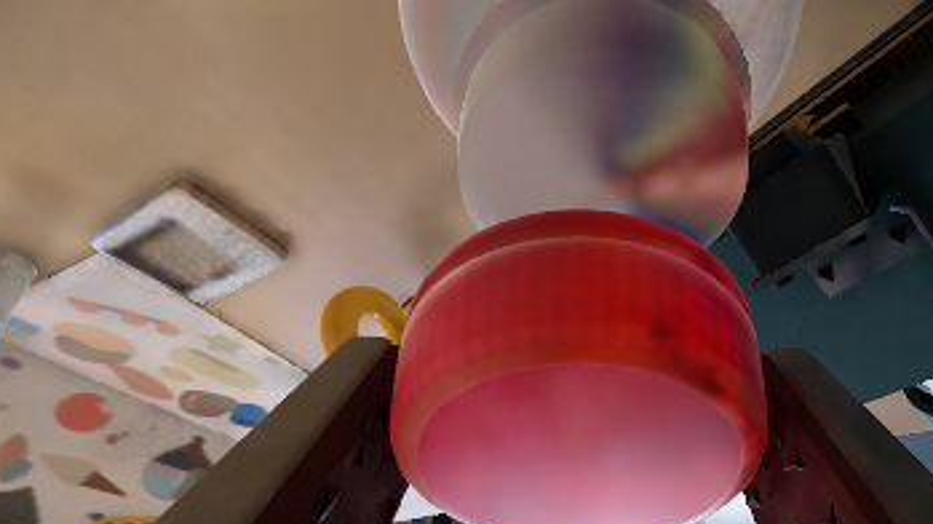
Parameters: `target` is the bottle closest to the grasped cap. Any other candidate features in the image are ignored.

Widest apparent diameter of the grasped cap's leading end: 341 px
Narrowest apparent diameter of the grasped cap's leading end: 240 px
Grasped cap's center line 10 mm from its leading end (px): (579, 416)
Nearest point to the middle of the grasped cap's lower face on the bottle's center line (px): (604, 304)
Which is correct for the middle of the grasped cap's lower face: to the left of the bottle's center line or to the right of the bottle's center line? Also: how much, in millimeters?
2.8 mm left
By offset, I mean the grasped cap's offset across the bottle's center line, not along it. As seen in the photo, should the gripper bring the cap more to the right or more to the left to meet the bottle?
It should bring it more to the right.
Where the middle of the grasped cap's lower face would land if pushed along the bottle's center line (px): (581, 245)
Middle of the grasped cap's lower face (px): (580, 352)
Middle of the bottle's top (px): (602, 191)
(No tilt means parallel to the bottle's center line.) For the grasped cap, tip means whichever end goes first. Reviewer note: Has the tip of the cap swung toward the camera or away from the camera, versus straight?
The tip has swung 10° away from the camera.
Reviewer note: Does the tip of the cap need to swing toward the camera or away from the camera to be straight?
The tip needs to swing 10° toward the camera.
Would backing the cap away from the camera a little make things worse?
Yes
